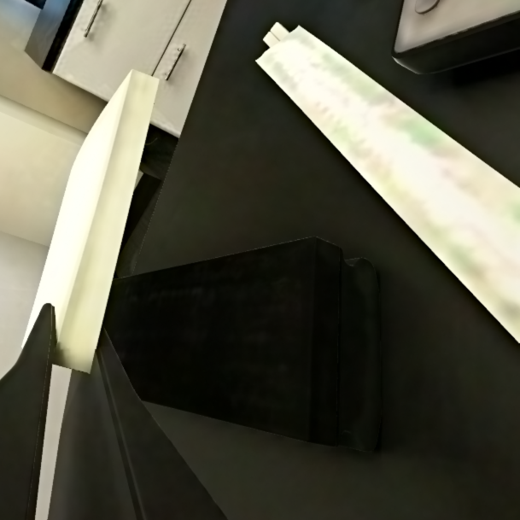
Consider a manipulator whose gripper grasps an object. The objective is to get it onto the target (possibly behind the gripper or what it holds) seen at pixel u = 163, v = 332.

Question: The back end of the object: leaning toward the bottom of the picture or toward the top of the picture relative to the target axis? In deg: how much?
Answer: 0°
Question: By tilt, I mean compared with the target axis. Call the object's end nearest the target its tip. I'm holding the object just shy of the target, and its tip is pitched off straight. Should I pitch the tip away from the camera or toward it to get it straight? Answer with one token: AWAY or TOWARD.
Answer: AWAY
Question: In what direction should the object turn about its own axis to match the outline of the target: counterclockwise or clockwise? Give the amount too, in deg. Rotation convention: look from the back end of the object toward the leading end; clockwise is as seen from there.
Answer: counterclockwise, 3°
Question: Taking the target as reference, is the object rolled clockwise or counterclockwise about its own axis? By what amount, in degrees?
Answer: clockwise, 3°
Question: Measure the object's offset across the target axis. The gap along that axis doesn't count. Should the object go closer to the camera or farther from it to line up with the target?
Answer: Farther
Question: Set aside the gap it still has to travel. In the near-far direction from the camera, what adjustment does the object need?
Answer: Move it farther from the camera.
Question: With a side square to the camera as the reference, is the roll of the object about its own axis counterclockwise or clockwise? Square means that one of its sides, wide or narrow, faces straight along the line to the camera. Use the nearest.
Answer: counterclockwise
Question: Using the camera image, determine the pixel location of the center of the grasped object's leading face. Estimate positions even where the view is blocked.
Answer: x=91, y=241
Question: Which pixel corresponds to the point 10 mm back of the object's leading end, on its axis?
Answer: x=62, y=232
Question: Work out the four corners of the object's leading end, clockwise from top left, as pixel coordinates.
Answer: x=161, y=79, x=91, y=374, x=43, y=353, x=91, y=175
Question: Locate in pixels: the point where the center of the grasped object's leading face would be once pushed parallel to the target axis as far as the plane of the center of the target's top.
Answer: x=198, y=277
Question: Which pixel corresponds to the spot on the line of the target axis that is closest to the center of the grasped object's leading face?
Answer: x=58, y=304
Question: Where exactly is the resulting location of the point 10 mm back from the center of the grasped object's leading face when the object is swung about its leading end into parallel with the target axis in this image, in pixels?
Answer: x=64, y=232
